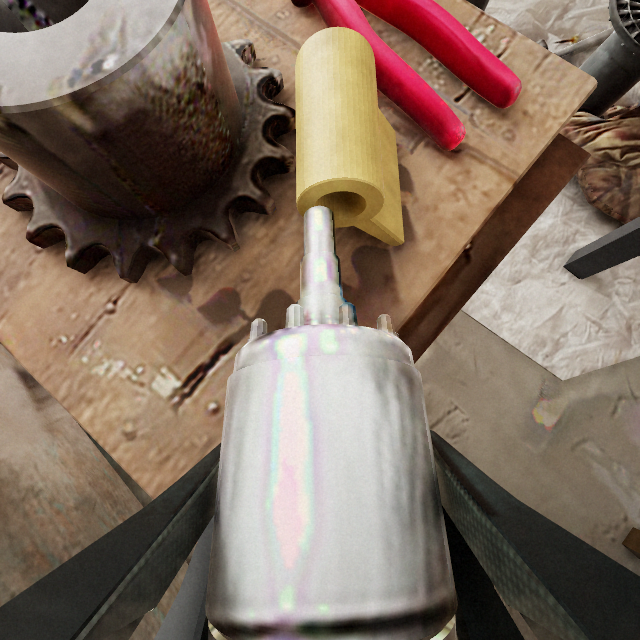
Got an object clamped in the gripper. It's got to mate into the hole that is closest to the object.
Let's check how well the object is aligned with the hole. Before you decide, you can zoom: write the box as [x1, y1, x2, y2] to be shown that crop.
[210, 120, 490, 400]
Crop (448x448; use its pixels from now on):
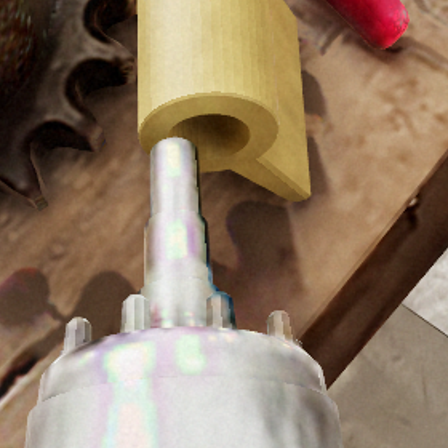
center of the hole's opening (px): (208, 138)
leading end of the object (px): (174, 152)
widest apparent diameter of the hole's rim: 84 px
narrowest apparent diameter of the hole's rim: 46 px
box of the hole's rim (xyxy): [166, 113, 250, 160]
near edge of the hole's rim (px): (209, 113)
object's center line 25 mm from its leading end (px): (177, 243)
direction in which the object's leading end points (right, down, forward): [-0.03, -0.91, 0.42]
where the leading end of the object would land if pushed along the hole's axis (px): (174, 139)
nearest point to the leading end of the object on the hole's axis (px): (209, 151)
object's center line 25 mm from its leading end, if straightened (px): (177, 255)

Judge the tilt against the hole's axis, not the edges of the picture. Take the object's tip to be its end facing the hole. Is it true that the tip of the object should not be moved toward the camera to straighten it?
No

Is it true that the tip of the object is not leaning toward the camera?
Yes

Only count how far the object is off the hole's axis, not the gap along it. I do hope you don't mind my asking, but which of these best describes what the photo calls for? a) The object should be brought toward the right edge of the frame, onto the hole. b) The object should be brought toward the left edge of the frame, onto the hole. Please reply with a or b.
a

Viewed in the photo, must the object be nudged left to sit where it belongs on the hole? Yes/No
No
